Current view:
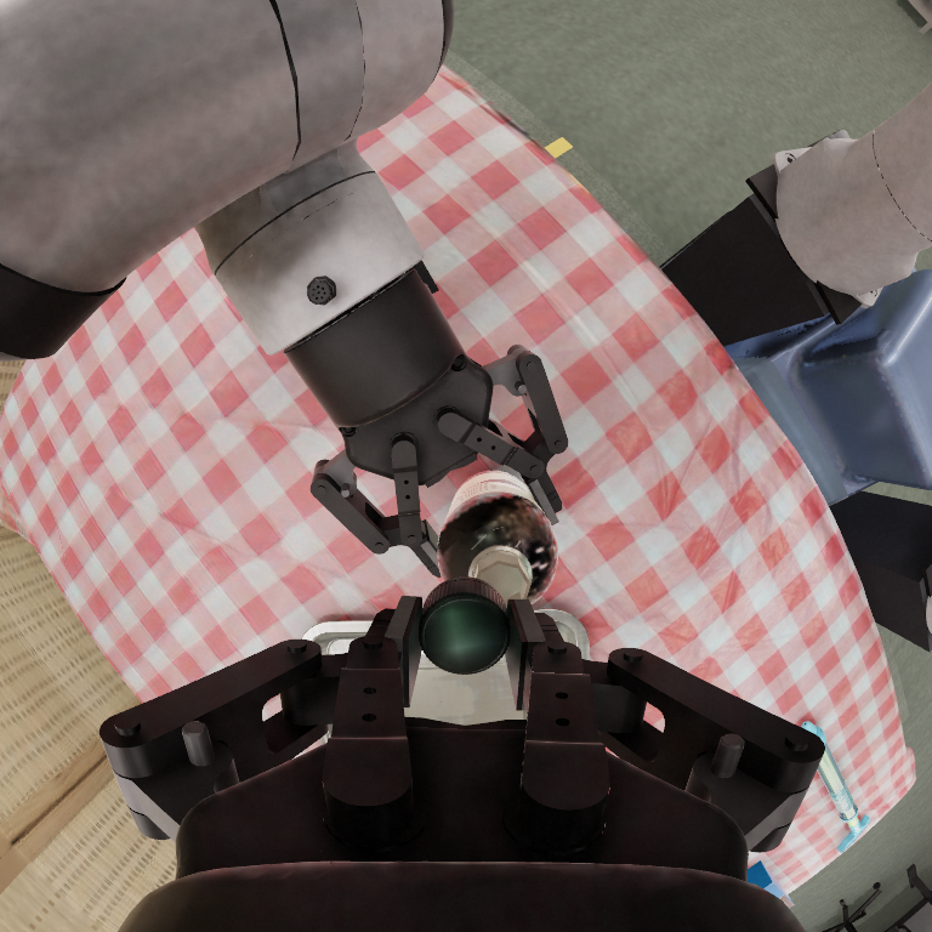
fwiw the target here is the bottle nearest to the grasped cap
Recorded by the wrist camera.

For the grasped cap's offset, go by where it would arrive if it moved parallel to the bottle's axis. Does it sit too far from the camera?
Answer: No.
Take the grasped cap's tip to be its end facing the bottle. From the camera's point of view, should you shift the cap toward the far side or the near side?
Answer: The far side
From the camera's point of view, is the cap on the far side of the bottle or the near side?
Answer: The near side
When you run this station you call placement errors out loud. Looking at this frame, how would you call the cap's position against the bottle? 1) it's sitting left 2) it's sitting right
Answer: 1
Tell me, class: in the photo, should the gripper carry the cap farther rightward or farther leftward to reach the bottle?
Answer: It should carry it farther rightward.
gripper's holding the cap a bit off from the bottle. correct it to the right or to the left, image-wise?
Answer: to the right
